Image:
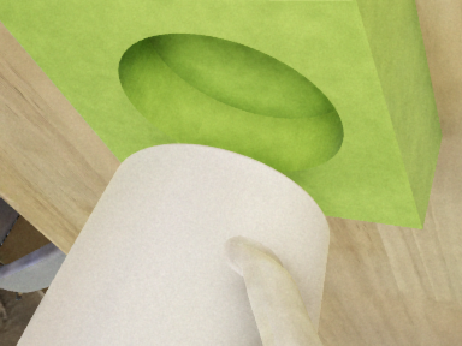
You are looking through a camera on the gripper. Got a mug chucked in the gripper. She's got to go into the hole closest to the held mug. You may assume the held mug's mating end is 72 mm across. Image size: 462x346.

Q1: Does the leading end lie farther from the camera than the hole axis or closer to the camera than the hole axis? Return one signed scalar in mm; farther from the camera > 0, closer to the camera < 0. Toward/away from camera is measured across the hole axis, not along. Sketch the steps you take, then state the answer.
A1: Leading end at (221, 210), hole at (228, 109)
Gap along the axis ≈ 26.7 mm
Pushed straight in, it lands at (247, 138)
Its miss has a component of 20.3 px farther from the camera
Scale that way ≈ 1.49 px/mm
Offset = 20.3 / 1.49 = 13.6 mm
=> 13.6

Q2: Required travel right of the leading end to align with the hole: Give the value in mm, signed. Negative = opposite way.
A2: -8.9

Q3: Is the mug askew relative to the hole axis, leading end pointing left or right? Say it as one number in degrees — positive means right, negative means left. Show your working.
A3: Leading end at (221, 210)
30 mm back along its center line: (191, 298)
If it were straight, that would be at (188, 302)
The difference has a component of 1.3 px right
At about 3.49 px/mm, that's 1.3 / 3.49 = 0.4 mm
Its back end leans asin(0.4 / 30) = 1° that way, so its leading end points left
=> -1

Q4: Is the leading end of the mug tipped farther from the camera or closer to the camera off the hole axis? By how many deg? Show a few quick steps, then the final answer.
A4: Leading end at (221, 210)
30 mm back along its center line: (191, 298)
If it were straight, that would be at (188, 302)
The difference has a component of 3.9 px closer to the camera
At about 0.91 px/mm, that's 3.9 / 0.91 = 4.3 mm
Its back end leans asin(4.3 / 30) = 8° that way, so its leading end points farther from the camera
=> Farther, 8°
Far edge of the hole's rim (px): (212, 157)
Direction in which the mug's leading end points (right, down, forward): [0.26, -0.75, 0.61]
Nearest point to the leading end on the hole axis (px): (199, 184)
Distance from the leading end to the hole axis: 16.3 mm
